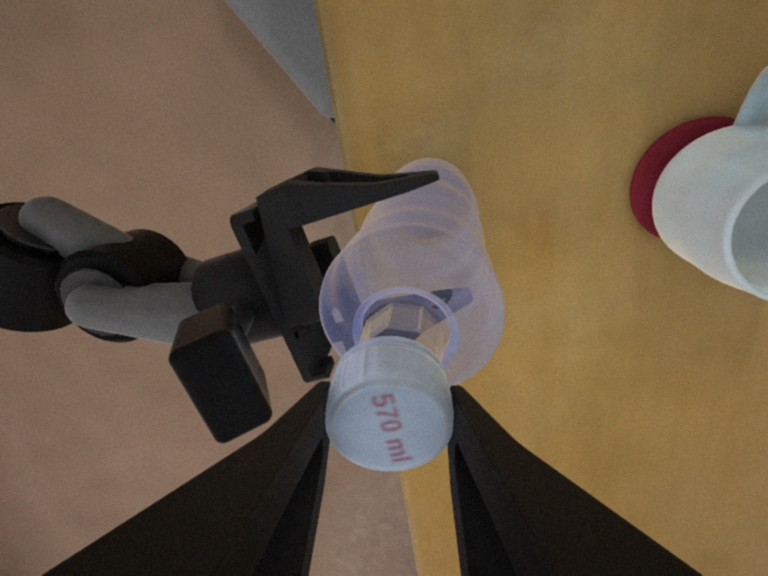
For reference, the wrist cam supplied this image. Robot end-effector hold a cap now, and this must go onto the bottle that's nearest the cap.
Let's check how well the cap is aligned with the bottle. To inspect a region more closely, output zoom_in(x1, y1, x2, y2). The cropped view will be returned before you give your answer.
zoom_in(280, 250, 480, 450)
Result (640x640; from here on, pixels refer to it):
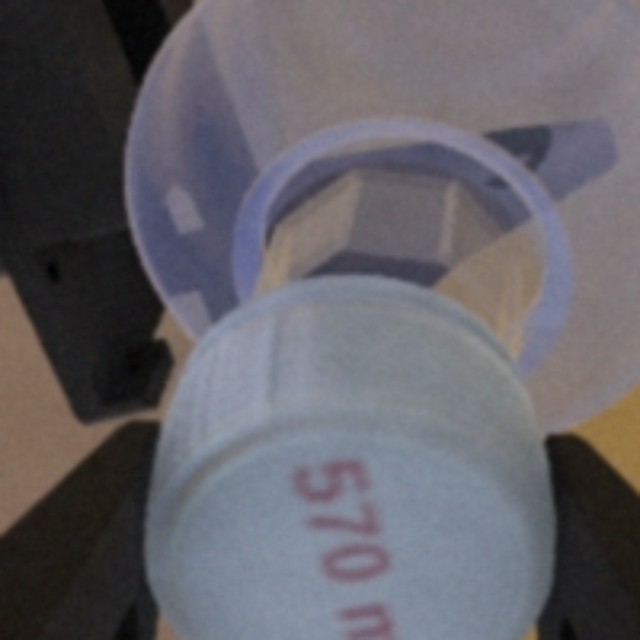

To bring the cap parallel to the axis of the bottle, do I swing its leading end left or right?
right

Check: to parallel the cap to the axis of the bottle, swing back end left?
yes

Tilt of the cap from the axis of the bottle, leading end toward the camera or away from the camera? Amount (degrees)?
3° toward

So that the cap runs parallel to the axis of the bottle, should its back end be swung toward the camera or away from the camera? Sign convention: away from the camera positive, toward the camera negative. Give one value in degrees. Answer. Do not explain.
-3

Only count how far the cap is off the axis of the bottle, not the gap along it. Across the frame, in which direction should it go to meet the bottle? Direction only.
right

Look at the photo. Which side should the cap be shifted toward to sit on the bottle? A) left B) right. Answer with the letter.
B
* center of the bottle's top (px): (381,361)
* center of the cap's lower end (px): (351,419)
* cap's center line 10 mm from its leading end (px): (350,497)
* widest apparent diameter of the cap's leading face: 355 px
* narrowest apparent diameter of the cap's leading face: 279 px
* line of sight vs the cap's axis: 40°
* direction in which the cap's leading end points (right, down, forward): [0.02, -0.46, 0.89]
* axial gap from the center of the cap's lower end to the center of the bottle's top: 0.95 cm
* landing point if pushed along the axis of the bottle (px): (363,360)
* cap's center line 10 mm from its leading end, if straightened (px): (336,491)
